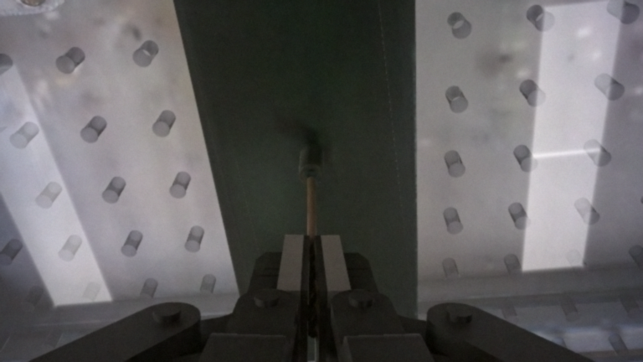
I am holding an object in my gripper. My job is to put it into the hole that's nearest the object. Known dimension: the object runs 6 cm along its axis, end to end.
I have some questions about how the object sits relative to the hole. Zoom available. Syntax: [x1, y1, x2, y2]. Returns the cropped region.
[270, 140, 370, 240]
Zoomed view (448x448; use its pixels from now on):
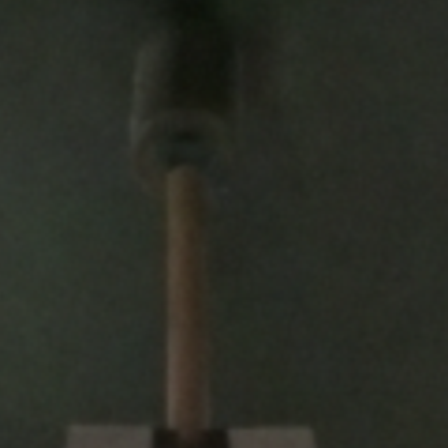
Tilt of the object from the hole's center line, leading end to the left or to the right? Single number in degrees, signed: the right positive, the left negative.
-2
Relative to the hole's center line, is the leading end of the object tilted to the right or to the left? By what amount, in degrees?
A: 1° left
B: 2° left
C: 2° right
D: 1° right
B
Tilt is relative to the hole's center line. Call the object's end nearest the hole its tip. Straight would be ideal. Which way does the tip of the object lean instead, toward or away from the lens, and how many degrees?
Toward the lens, 6°
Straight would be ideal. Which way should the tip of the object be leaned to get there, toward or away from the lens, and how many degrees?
Away from the lens, 6°
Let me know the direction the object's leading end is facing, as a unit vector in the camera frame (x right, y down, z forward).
[-0.02, -0.60, 0.80]
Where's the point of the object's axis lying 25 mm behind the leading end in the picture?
(188, 421)
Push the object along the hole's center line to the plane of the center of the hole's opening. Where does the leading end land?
(187, 158)
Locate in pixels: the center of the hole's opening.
(185, 160)
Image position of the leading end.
(186, 177)
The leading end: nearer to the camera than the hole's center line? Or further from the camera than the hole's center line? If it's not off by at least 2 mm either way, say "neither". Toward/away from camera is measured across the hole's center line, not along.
neither
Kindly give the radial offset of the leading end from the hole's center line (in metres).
0.0002 m
